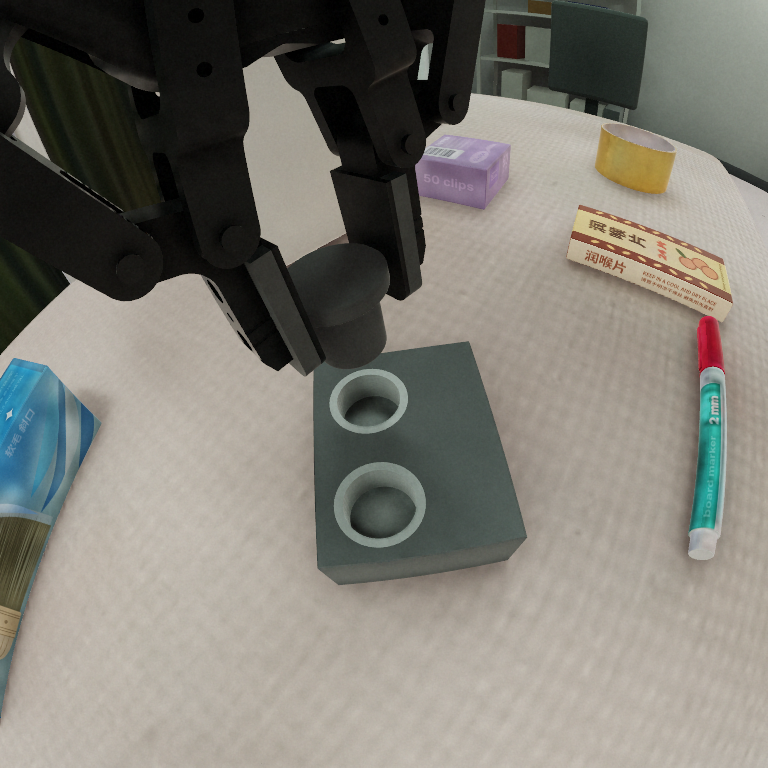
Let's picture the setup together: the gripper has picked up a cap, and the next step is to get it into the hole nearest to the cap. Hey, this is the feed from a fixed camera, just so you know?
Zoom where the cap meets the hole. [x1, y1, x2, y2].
[200, 270, 460, 530]
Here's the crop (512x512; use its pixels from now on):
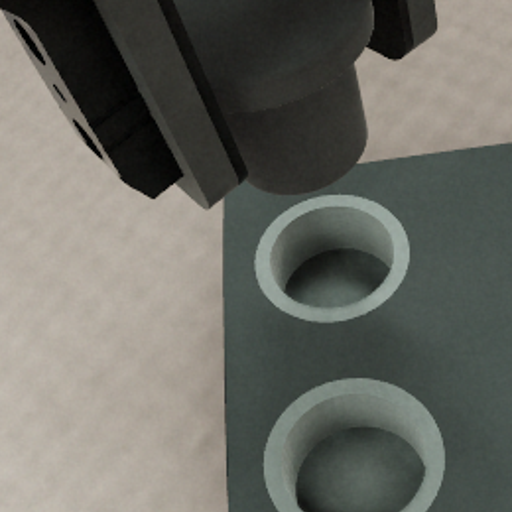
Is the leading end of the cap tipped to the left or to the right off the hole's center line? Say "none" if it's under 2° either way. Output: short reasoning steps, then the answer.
Leading end at (302, 147)
20 mm back along its center line: (269, 49)
If it were straight, that would be at (280, 49)
The difference has a component of 11.4 px to the left
At about 7.24 px/mm, that's 11.4 / 7.24 = 1.6 mm
Its back end leans asin(1.6 / 20) = 5° that way, so its leading end points to the right
So: Right
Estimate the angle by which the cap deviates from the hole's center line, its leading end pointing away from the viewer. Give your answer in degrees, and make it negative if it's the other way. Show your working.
If it were straight, the cap would be seen about 44° from end-on
It's seen about 46° from end-on
Its back end leans 46 - 44 = 2° away from the viewer, so its leading end points toward the viewer
So: -2
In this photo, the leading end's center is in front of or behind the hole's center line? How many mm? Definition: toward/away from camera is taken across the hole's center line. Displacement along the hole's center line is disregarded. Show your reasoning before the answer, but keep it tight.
Leading end at (302, 147), hole at (331, 254)
Gap along the axis ≈ 31.6 mm
Pushed straight in, it lands at (327, 263)
Its miss has a component of 7.5 px toward the viewer
Scale that way ≈ 4.31 px/mm
Offset = 7.5 / 4.31 = 1.7 mm
So: In front, 1.7 mm
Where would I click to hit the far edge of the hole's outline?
(321, 207)
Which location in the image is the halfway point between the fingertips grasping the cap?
(274, 59)
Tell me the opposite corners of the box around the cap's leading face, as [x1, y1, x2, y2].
[237, 100, 369, 200]
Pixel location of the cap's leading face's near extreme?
(312, 196)
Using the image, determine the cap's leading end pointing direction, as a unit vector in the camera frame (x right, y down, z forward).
[0.18, 0.61, 0.77]
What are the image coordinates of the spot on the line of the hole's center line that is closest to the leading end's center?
(306, 138)
